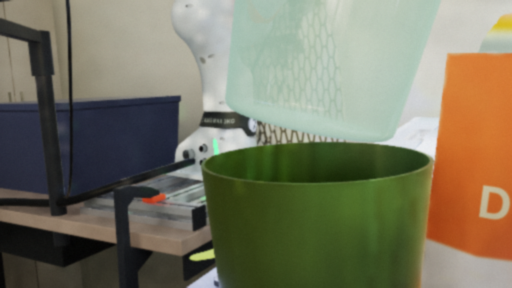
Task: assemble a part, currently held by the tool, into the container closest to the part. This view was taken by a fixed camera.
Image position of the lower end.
x=307, y=122
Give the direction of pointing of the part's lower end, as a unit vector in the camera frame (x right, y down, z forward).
[-0.19, 0.96, 0.19]
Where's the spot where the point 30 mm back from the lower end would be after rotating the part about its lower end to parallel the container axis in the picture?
x=304, y=24
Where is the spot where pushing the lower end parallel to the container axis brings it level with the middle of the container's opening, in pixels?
x=308, y=165
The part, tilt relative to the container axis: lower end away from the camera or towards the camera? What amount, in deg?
away, 1°
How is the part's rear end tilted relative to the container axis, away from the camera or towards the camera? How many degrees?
towards, 1°
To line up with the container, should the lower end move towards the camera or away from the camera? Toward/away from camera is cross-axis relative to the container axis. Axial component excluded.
away
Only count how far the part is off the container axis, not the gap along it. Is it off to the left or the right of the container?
left
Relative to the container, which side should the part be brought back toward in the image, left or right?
Right
